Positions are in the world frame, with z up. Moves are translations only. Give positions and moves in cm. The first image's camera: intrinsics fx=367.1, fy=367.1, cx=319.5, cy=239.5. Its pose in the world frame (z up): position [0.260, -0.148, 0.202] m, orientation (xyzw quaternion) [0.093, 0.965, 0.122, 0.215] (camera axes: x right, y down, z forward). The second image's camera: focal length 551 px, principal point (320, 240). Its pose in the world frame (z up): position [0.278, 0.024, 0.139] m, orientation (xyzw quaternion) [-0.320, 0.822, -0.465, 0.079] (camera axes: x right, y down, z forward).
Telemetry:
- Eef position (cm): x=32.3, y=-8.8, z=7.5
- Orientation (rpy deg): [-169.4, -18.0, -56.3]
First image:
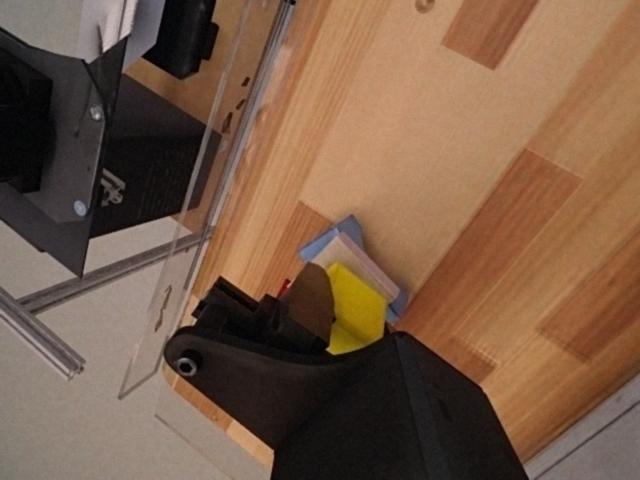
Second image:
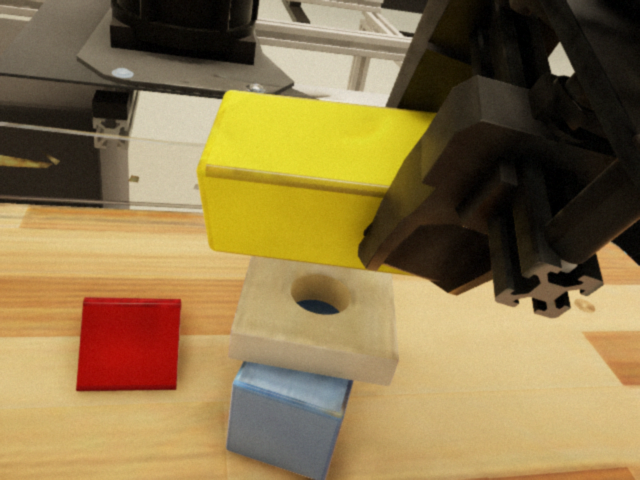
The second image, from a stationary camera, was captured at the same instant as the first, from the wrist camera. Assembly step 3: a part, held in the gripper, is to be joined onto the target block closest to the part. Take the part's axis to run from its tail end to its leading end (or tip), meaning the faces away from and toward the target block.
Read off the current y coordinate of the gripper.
-8.8
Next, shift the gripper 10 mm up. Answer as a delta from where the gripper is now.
x=0.0, y=0.0, z=1.0
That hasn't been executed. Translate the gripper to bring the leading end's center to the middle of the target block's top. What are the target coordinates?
x=32.3, y=-8.8, z=5.1
